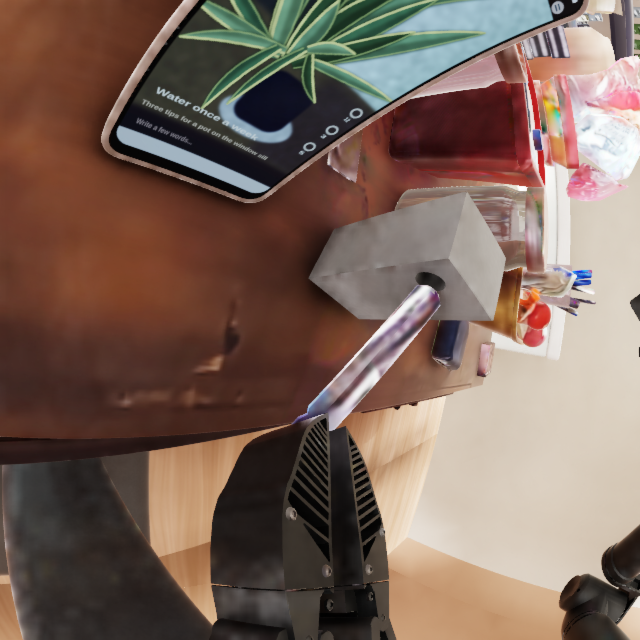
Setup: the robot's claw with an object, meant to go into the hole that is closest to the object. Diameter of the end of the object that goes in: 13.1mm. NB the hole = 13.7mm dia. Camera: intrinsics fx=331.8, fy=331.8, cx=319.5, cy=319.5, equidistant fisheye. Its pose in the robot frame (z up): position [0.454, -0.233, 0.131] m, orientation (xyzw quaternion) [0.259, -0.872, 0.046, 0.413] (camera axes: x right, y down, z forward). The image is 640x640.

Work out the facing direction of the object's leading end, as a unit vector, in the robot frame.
[-0.06, -0.94, 0.34]

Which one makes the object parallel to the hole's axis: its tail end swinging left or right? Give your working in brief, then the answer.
Leading end at (431, 291)
50 mm back along its center line: (352, 383)
If it were straight, that would be at (389, 404)
The difference has a component of 43.2 px left
At about 2.61 px/mm, that's 43.2 / 2.61 = 16.6 mm
Its tail end leans asin(16.6 / 50) = 19° that way, so its leading end points right
Answer: Right

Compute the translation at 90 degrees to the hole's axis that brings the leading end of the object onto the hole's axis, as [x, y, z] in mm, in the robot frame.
[1.0, 0.0, -1.5]

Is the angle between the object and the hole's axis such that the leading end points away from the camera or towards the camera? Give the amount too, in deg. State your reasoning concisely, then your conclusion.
If it were straight, the object would be seen about 61° from end-on
It's seen about 68° from end-on
Its tail end leans 68 - 61 = 7° away from the camera, so its leading end points towards the camera
Answer: Towards, 7°

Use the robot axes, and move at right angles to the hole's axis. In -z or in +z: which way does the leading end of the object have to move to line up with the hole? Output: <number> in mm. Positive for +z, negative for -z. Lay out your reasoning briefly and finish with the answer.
Move right ≈ -1.8 mm, along [-0.44, 0.00, 0.90]
Move away from the camera ≈ -0.2 mm, along [-0.90, 0.00, -0.44]
z: -1.8 × 0.9 + -0.2 × -0.44 = -1.5 mm
Answer: -1.5
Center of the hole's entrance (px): (430, 281)
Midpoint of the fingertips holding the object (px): (308, 431)
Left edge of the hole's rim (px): (415, 276)
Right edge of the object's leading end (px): (441, 299)
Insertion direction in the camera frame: [0.41, -0.86, 0.29]
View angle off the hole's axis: 59°
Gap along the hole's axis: 4.3 mm
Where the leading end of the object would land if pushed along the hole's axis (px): (434, 283)
